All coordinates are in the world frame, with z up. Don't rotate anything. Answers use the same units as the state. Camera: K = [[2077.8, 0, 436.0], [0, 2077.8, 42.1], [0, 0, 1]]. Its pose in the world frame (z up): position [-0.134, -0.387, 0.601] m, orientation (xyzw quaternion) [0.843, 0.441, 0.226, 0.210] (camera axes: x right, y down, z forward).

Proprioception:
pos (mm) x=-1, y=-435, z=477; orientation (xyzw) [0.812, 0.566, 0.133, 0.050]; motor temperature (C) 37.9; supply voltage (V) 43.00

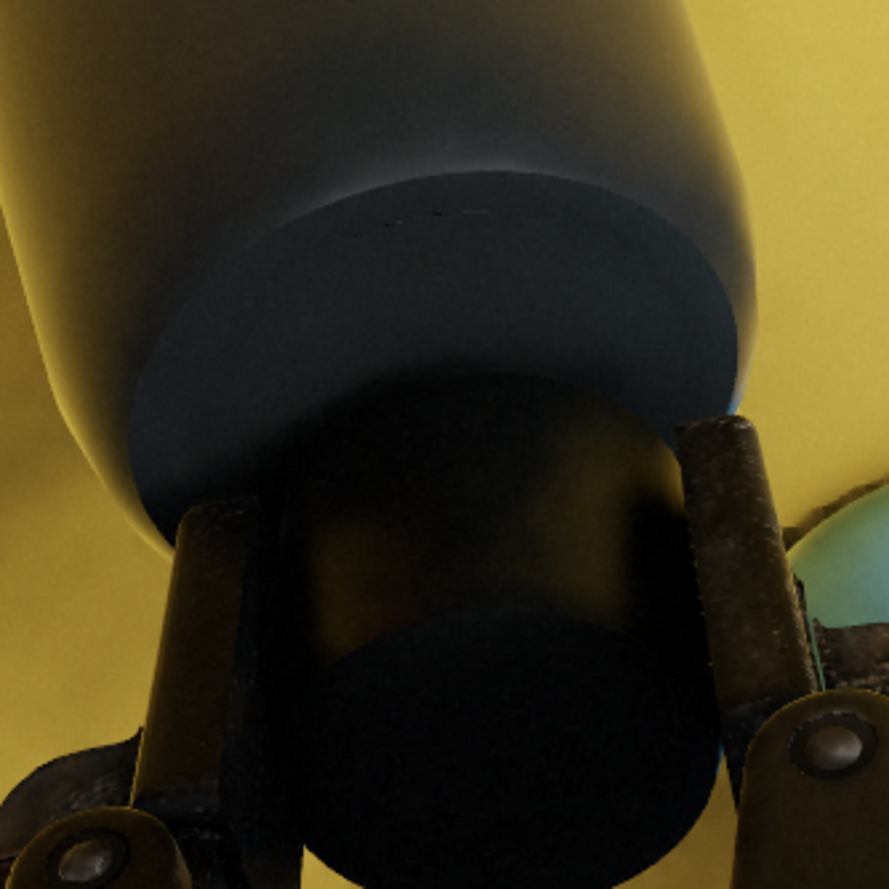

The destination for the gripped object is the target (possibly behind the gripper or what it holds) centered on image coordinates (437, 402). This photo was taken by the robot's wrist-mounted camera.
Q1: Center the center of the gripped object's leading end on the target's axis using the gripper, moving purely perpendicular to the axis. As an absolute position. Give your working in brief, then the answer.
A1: Now at x=-1, y=-435, z=477
Move by x=-11, y=3, z=0
x: -1 - 11 = -12
y: -435 + 3 = -432
z: 477 + 0 = 477
Final answer: x=-12, y=-432, z=477
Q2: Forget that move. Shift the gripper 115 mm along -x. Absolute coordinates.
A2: x=-116, y=-435, z=477
